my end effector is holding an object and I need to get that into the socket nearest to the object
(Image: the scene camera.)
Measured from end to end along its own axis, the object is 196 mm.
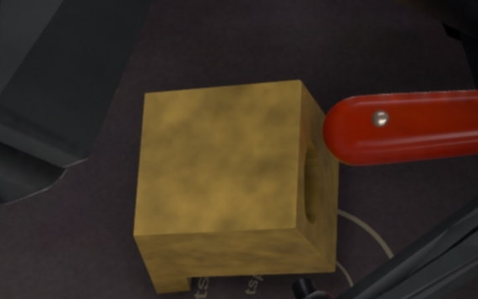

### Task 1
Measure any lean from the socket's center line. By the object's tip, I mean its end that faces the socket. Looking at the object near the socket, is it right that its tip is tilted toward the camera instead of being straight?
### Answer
Yes
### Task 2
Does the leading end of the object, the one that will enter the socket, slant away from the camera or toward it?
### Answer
toward
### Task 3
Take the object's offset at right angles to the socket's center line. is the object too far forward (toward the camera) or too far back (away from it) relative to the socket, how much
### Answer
too far back, 5.7 mm
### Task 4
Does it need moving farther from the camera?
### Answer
No.
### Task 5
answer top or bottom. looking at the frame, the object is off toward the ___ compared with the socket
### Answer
top
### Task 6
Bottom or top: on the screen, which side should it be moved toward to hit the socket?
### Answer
bottom
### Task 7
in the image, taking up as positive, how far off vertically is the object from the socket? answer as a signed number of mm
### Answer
+13.2 mm
